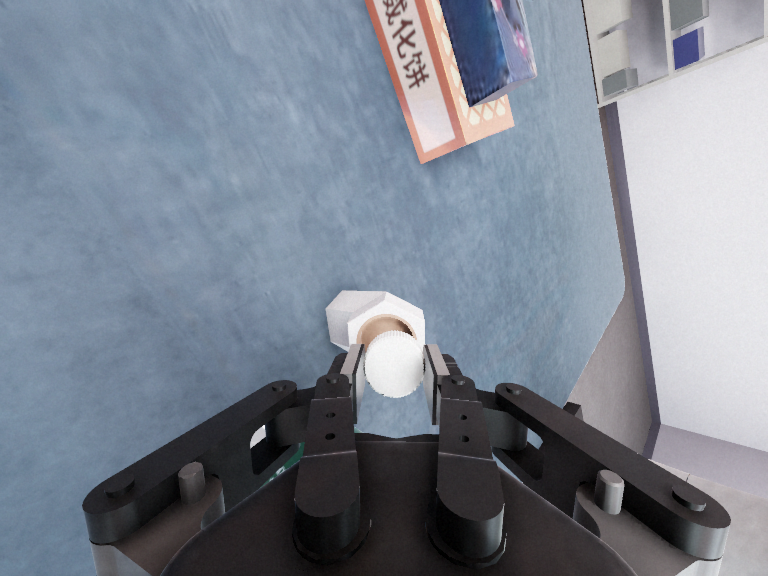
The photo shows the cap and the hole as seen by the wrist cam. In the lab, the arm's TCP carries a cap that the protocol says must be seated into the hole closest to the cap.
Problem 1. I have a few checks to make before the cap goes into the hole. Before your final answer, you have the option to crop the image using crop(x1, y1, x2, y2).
crop(330, 290, 440, 400)
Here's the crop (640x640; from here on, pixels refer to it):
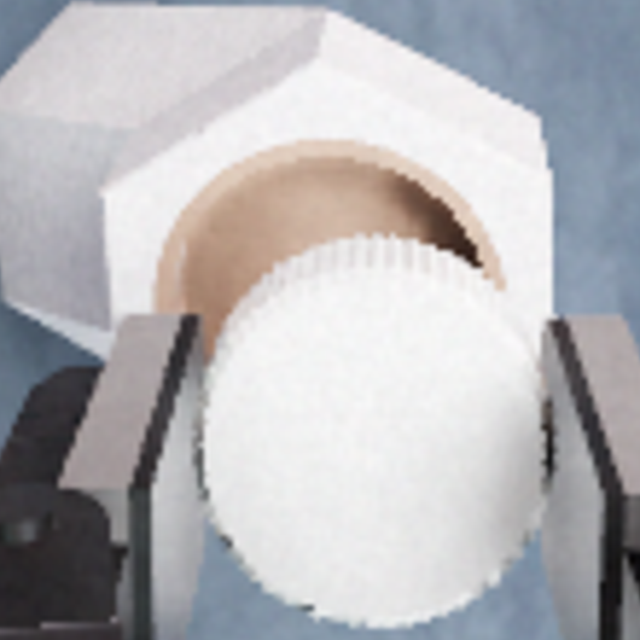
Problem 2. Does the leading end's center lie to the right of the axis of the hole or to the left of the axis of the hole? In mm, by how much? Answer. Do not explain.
Right, 5.4 mm
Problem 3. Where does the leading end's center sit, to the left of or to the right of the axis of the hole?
Right
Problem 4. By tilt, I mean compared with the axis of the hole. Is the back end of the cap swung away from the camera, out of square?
No
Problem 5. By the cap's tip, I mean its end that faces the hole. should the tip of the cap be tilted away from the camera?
no
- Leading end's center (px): (375, 404)
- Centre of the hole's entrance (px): (329, 309)
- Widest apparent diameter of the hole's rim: 318 px
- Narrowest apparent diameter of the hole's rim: 296 px
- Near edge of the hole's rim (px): (344, 157)
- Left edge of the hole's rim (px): (171, 291)
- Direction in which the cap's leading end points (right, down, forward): [0.04, -0.04, 1.00]
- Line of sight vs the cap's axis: 15 degrees
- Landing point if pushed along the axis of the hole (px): (381, 305)
